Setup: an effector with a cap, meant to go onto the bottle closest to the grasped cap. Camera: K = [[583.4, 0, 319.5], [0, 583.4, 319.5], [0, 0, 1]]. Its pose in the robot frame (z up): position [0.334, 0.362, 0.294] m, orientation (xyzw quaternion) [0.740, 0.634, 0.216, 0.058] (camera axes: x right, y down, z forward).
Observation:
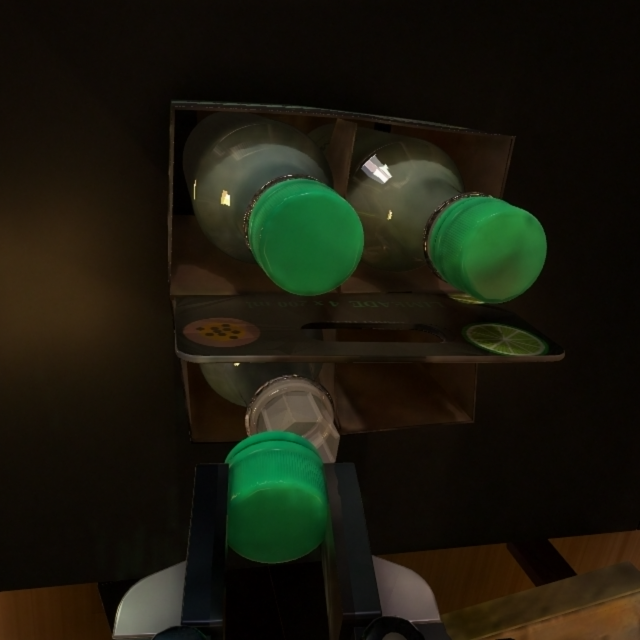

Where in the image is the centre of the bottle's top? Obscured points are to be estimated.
(303, 449)

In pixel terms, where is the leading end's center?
(273, 470)

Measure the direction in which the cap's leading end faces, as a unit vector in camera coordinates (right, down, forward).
[-0.12, -0.45, 0.88]

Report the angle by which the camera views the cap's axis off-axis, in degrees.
41.6

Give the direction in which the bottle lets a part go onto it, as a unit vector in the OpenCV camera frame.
[-0.25, -0.36, 0.90]

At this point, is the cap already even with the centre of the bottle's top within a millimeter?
No

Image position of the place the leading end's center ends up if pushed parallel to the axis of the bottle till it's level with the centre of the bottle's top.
(267, 450)

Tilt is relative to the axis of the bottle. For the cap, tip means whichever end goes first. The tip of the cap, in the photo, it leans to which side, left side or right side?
right

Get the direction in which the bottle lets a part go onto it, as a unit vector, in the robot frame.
[0.00, 0.00, -1.00]

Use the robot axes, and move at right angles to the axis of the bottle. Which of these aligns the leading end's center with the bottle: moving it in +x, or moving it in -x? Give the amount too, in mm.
2.4 mm +x

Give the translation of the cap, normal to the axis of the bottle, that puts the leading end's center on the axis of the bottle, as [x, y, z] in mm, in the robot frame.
[2.4, 9.5, 0.0]

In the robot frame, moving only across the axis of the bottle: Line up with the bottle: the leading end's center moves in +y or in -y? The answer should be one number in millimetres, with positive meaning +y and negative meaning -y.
+9.5

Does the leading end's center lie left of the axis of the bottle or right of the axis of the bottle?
Left

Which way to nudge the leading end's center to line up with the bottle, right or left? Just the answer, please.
Right

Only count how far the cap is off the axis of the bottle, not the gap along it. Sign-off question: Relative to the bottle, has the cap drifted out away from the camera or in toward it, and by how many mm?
In toward the camera, 3.8 mm

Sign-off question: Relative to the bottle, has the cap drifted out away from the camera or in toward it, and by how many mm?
In toward the camera, 3.8 mm
